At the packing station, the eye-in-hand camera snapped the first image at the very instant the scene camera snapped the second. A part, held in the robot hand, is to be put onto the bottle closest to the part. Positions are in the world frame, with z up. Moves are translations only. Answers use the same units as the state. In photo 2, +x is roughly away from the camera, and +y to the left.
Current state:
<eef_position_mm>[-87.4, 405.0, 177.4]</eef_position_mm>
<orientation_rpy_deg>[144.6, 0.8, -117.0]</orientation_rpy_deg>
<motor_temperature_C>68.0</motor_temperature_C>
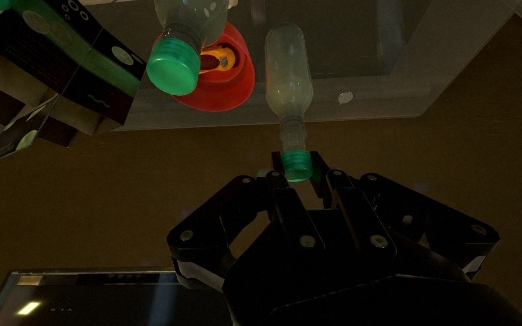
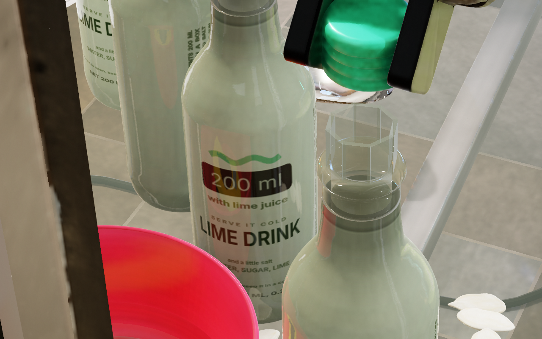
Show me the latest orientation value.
[144.6, 0.8, -117.0]
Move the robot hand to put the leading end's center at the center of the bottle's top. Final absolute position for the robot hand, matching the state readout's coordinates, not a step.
[-97.8, 407.1, 164.4]
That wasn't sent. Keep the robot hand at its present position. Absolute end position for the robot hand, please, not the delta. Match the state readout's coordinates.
[-87.4, 405.0, 177.4]
